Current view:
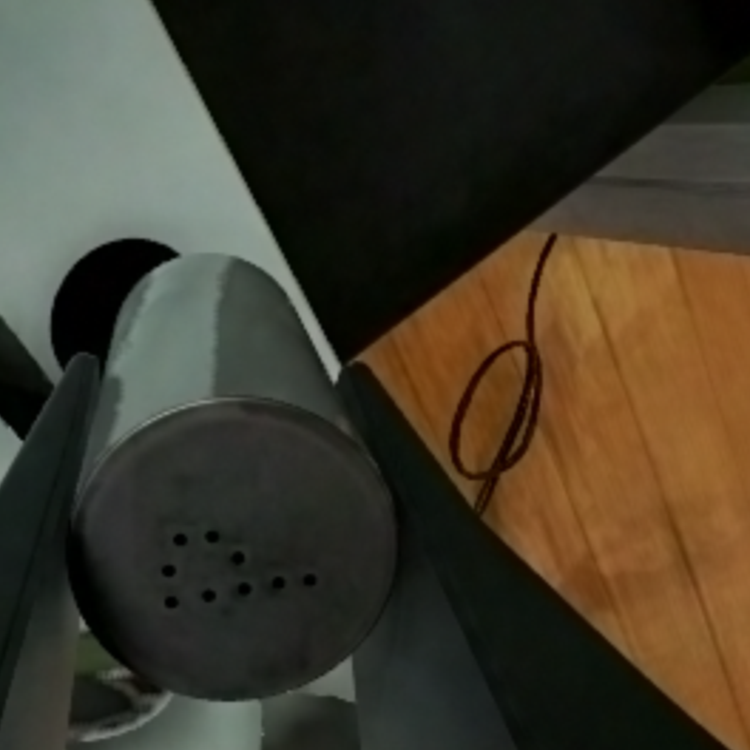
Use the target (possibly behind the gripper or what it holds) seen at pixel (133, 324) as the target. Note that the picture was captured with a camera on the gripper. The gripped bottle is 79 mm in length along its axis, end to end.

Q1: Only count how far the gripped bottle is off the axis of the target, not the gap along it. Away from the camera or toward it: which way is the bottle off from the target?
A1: away
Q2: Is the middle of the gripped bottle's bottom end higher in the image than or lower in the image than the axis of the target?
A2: higher
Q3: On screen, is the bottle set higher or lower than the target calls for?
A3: higher
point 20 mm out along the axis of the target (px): [177, 341]
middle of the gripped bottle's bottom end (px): [207, 346]
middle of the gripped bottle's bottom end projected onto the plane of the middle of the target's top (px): [143, 321]
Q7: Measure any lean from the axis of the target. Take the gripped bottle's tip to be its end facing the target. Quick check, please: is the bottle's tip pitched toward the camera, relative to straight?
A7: No
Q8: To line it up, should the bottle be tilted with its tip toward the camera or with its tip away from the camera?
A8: Tilt it 22° with its tip toward the camera.
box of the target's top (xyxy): [52, 239, 208, 406]
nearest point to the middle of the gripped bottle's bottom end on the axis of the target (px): [197, 349]
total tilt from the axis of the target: 25 degrees
